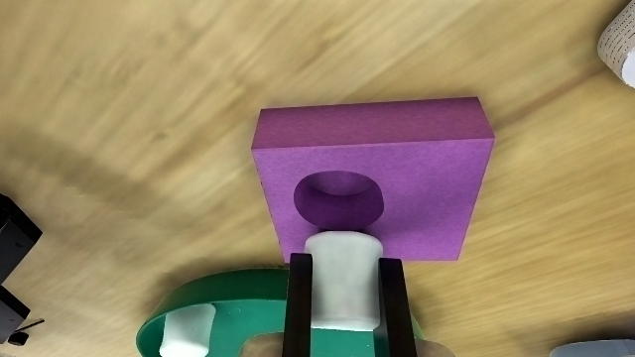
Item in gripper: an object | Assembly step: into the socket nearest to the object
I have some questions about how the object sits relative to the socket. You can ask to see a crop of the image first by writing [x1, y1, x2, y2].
[250, 77, 530, 357]
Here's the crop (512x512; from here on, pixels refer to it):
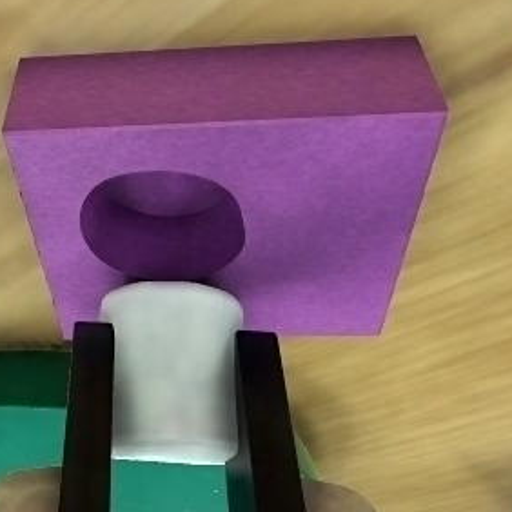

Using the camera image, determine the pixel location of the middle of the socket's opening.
(161, 230)

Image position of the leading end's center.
(171, 299)

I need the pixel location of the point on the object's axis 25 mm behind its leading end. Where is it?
(168, 434)

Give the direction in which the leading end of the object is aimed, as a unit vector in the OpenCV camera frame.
[0.05, -0.89, 0.46]

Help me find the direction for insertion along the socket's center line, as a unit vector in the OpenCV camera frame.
[0.05, -0.72, 0.69]

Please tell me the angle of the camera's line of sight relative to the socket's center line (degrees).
49.8 degrees

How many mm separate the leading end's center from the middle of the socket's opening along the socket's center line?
4 mm

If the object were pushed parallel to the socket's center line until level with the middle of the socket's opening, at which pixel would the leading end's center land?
(171, 281)

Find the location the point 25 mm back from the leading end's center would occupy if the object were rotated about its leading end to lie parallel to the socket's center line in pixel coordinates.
(172, 421)

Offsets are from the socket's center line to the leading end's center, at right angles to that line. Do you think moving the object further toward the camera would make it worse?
No

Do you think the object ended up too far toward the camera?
No

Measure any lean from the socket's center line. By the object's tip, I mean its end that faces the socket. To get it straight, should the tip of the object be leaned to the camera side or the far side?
Lean it 16.6° to the far side.

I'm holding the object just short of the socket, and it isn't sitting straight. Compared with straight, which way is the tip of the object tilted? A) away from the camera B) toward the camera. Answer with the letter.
B

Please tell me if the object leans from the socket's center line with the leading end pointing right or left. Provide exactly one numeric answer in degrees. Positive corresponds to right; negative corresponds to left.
1.2

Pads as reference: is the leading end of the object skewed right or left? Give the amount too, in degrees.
Right, 0.6 degrees

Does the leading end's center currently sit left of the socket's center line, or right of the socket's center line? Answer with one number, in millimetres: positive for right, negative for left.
2

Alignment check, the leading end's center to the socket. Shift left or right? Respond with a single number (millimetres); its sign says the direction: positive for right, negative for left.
-2

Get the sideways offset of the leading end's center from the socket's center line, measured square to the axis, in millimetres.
16 mm
